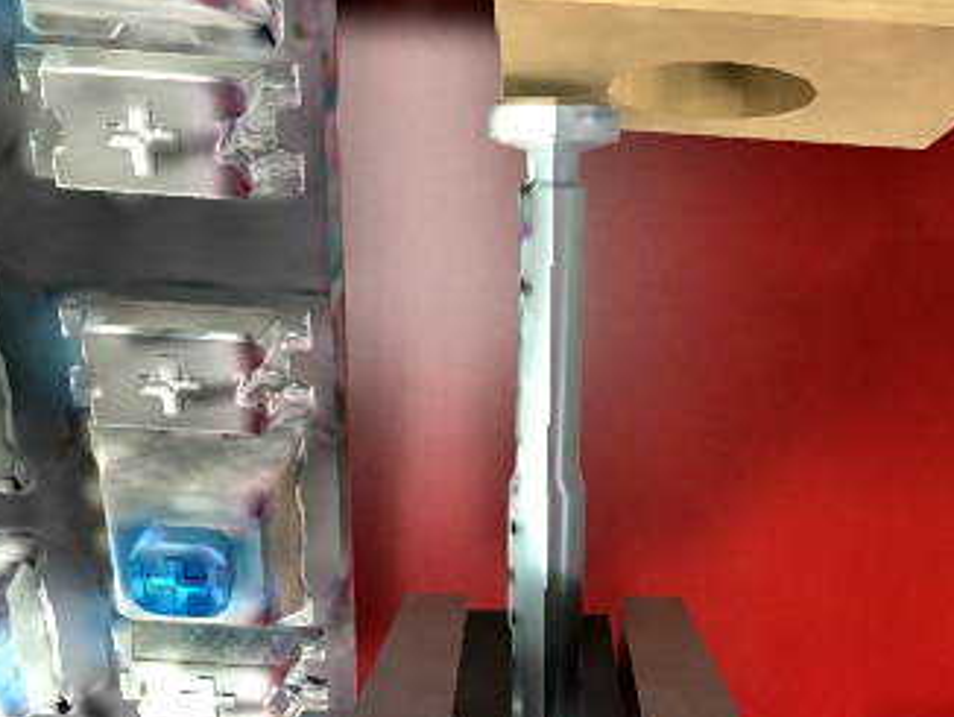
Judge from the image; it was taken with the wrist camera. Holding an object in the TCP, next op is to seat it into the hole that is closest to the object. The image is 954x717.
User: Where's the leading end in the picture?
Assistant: (554, 98)

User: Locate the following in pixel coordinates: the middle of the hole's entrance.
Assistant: (711, 92)

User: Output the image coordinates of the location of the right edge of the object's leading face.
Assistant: (621, 100)

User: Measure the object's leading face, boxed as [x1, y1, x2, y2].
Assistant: [488, 94, 620, 101]

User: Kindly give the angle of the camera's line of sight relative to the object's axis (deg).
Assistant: 88°

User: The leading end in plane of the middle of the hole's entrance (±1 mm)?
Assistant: Yes

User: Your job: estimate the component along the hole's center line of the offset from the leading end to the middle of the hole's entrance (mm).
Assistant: 1 mm

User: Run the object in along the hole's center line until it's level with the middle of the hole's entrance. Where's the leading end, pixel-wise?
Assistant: (555, 84)

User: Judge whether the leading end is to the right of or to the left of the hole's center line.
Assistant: Left

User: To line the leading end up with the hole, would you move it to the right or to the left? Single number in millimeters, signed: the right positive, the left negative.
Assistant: 8

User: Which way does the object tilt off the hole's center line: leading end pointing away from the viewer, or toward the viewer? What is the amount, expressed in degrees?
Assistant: Toward, 12°
